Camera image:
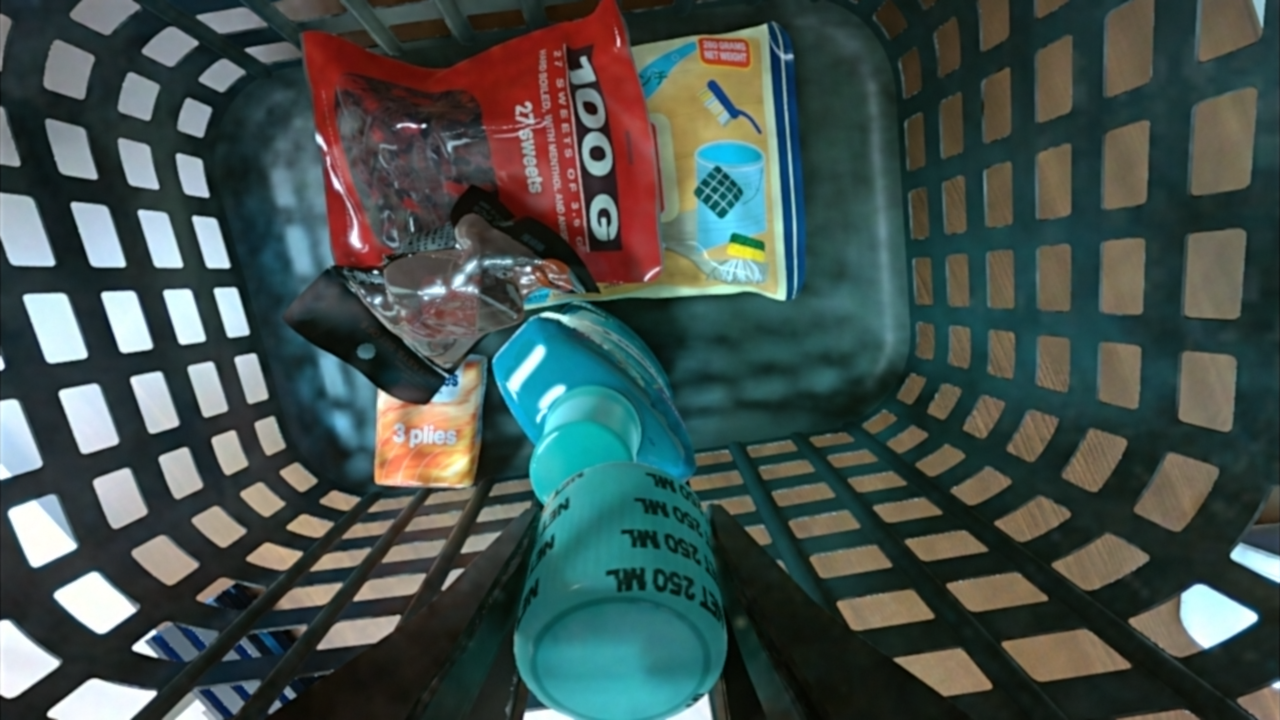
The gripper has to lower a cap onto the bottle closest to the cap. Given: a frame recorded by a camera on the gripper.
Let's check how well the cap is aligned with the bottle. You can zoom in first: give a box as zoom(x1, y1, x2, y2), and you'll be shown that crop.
zoom(470, 380, 810, 720)
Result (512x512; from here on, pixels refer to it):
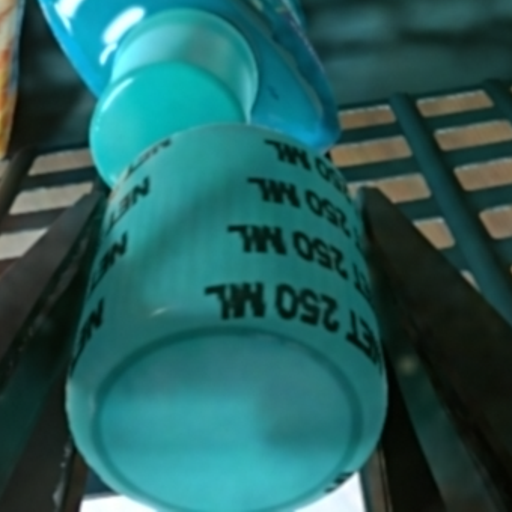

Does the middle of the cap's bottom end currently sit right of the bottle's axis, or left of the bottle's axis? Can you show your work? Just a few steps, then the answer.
Leading end at (232, 223), bottle at (169, 141)
Gap along the axis ≈ 13.1 mm
Pushed straight on, it lands at (233, 177)
Its miss has a component of 68.9 px right
Scale that way ≈ 6.58 px/mm
Offset = 68.9 / 6.58 = 10.5 mm
Answer: right

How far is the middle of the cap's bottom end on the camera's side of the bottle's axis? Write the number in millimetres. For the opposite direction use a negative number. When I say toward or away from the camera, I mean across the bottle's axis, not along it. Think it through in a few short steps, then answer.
Leading end at (232, 223), bottle at (169, 141)
Gap along the axis ≈ 13.1 mm
Pushed straight on, it lands at (233, 177)
Its miss has a component of 28.2 px farther from the camera
Scale that way ≈ 6.18 px/mm
Offset = 28.2 / 6.18 = 4.6 mm
Answer: -4.6

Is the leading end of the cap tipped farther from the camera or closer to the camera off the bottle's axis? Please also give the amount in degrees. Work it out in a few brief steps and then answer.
If it were straight, the cap would be seen about 30° from end-on
It's seen about 41° from end-on
Its tail end leans 41 - 30 = 11° farther from the camera, so its leading end points closer to the camera
Answer: closer, 11 degrees

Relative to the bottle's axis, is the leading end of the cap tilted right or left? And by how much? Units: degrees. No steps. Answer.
left, 1 degree
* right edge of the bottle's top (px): (248, 151)
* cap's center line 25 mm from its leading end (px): (227, 397)
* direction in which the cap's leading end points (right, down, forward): [-0.01, -0.35, 0.94]
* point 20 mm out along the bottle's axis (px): (151, 208)
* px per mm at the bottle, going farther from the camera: 6.2
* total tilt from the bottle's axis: 11 degrees
